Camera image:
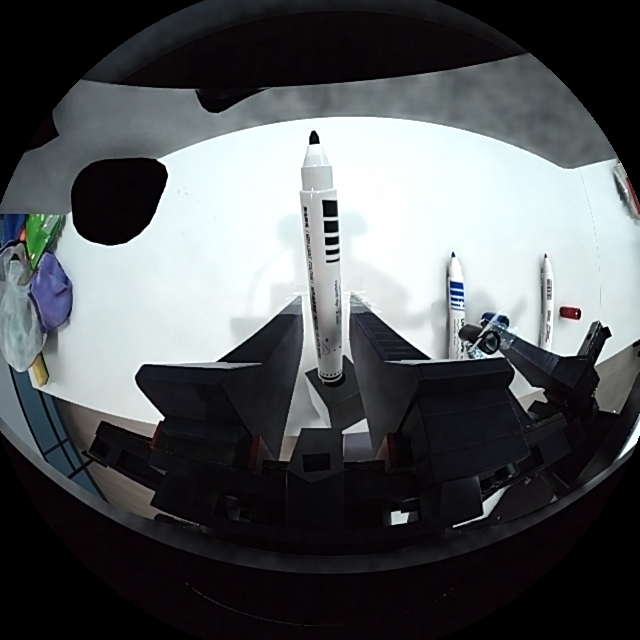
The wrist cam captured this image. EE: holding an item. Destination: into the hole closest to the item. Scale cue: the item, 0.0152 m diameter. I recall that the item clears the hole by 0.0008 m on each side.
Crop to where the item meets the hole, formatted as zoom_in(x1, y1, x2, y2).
zoom_in(240, 290, 410, 460)
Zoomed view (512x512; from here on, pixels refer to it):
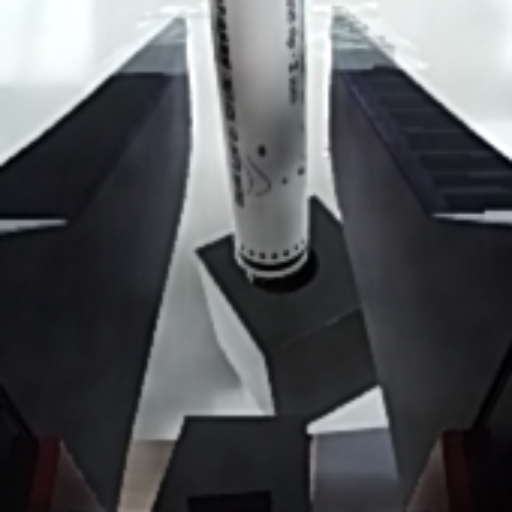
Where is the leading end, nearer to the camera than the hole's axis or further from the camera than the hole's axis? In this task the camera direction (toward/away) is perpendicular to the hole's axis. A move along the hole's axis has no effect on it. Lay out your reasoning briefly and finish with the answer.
Leading end at [272, 262], hole at [282, 265]
Gap along the axis ≈ 11.8 mm
Pushed straight in, it lands at [277, 295]
Its miss has a component of 28.6 px nearer to the camera
Scale that way ≈ 3.29 px/mm
Offset = 28.6 / 3.29 = 8.7 mm
Answer: Nearer
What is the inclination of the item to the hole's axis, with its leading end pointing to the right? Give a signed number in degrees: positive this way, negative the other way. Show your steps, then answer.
Leading end at [272, 262]
50 mm back along its center line: [261, 79]
If it were straight, that would be at [244, 70]
The difference has a component of 16.0 px to the right
At about 5.91 px/mm, that's 16.0 / 5.91 = 2.7 mm
Its tail end leans asin(2.7 / 50) = 3° that way, so its leading end points to the left
Answer: -3
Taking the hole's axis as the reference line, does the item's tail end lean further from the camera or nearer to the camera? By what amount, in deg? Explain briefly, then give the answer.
If it were straight, the item would be seen about 41° from end-on
It's seen about 37° from end-on
Its tail end leans 41 - 37 = 4° nearer to the camera, so its leading end points further from the camera
Answer: 4° nearer
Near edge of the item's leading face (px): [275, 285]
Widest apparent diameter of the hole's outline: 71 px
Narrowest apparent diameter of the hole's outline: 53 px
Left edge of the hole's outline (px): [247, 270]
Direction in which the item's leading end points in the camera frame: [0.07, 0.78, 0.62]
